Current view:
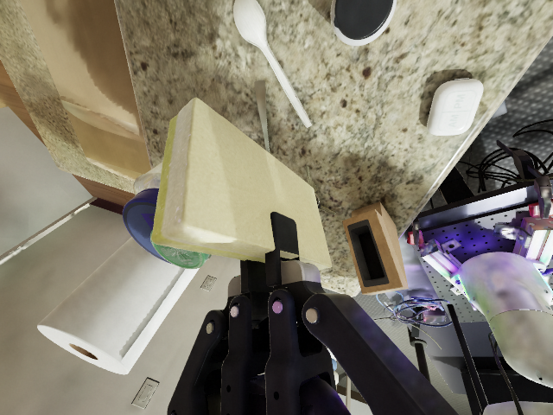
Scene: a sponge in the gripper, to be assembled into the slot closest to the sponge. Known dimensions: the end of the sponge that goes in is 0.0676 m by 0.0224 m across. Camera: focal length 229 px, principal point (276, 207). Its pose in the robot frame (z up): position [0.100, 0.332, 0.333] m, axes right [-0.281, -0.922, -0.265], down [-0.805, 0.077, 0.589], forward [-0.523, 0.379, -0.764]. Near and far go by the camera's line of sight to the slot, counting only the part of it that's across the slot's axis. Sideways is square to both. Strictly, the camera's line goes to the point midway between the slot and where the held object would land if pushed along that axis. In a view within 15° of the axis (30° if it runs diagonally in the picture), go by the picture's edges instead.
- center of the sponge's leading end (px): (310, 228)
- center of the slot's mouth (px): (366, 252)
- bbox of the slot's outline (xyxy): [349, 224, 385, 281]
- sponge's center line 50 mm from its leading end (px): (271, 209)
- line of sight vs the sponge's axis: 33°
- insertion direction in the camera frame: [0.60, 0.31, 0.74]
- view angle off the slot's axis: 19°

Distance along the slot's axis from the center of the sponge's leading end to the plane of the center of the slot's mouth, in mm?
Unclear at this size: roughly 140 to 174 mm. A closer look would settle it.
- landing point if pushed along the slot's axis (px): (369, 257)
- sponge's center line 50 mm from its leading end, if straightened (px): (271, 209)

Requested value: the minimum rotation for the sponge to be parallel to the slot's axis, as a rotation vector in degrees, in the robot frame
[0, -1, 0]

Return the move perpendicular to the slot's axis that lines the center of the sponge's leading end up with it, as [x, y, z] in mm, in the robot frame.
[3.3, 3.7, -6.6]

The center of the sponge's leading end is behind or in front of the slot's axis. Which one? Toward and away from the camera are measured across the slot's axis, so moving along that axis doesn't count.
in front

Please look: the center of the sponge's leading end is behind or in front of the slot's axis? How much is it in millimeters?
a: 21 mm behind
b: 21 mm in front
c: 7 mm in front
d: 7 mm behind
c

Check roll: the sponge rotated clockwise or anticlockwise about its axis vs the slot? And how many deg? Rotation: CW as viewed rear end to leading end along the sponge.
anticlockwise, 1°
